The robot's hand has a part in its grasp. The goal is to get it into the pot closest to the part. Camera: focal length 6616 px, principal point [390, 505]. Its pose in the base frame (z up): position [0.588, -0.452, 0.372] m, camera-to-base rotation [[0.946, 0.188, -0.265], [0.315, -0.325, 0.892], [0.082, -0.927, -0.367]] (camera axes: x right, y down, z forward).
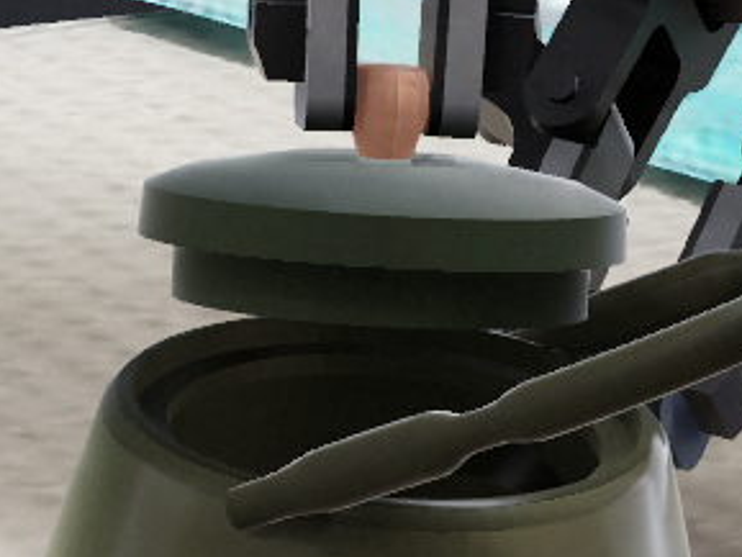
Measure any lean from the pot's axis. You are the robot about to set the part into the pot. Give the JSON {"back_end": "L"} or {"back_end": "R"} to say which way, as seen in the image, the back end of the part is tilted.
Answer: {"back_end": "L"}
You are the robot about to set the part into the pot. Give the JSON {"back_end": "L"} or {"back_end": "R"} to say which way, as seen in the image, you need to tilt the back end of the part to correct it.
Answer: {"back_end": "R"}
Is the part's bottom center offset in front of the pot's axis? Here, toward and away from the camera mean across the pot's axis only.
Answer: no
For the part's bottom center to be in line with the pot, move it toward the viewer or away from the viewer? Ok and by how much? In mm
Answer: toward, 4 mm
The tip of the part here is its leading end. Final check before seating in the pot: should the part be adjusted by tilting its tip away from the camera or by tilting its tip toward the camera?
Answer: It should be adjusted by tilting its tip 14° away from the camera.
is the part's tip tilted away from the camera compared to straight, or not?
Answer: no
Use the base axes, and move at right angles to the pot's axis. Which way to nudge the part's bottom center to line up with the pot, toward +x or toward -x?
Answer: +x
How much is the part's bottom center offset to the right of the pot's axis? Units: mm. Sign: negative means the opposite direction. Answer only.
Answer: -2
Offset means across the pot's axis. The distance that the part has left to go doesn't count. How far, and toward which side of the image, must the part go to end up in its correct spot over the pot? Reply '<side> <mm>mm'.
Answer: right 2mm
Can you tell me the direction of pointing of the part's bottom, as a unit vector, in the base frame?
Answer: [0.10, -0.22, -0.97]
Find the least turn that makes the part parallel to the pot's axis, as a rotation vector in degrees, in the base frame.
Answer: [13, 6, 0]
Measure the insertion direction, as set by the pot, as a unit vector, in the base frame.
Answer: [0.00, 0.00, -1.00]
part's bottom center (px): [378, 304]
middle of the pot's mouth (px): [387, 404]
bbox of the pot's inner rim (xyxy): [134, 316, 641, 500]
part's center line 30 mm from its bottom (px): [391, 82]
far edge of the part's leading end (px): [382, 284]
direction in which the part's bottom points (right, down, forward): [-0.06, 0.99, 0.13]
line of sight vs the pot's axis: 69°
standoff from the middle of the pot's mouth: 13 mm
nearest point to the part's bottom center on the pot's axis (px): [395, 315]
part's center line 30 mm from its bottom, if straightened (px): [397, 93]
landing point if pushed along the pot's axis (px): [371, 394]
